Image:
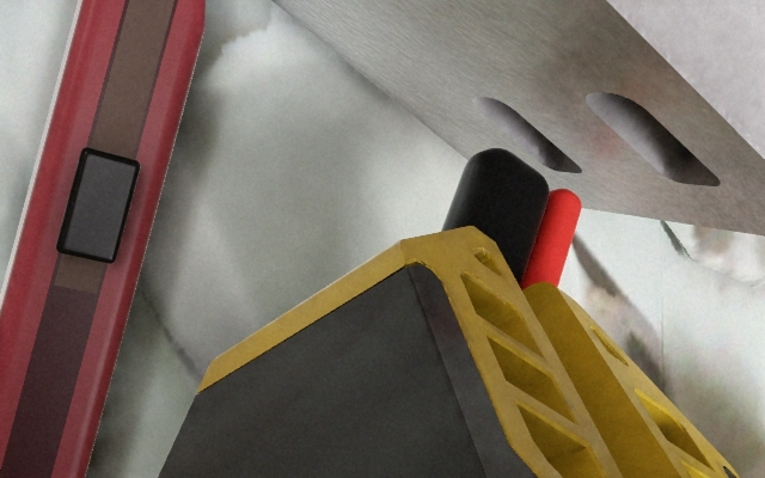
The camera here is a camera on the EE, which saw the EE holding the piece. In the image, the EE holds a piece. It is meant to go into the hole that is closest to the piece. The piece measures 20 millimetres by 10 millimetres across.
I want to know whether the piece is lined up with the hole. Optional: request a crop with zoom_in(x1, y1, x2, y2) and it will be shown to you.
zoom_in(400, 70, 630, 300)
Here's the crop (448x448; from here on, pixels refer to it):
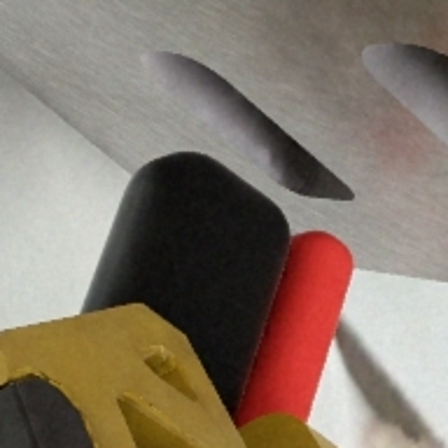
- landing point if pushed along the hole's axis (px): (283, 147)
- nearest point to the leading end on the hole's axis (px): (210, 181)
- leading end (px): (249, 201)
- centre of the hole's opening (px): (244, 127)
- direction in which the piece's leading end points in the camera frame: [0.34, -0.87, 0.36]
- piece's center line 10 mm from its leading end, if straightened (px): (186, 303)
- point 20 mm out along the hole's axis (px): (118, 328)
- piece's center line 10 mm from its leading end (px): (214, 307)
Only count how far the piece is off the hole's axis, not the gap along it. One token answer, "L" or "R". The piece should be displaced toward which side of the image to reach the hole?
L
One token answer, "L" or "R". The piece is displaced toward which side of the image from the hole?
R
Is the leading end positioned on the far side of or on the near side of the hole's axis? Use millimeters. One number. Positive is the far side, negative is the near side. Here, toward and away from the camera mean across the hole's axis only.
-1
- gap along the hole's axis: 5 mm
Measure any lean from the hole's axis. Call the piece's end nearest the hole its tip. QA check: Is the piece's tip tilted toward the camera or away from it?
The tip is tilted 13° away from the camera.
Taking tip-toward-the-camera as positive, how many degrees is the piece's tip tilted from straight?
-13 degrees
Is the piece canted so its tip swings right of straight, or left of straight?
Left
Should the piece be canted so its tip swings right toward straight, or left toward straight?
Right
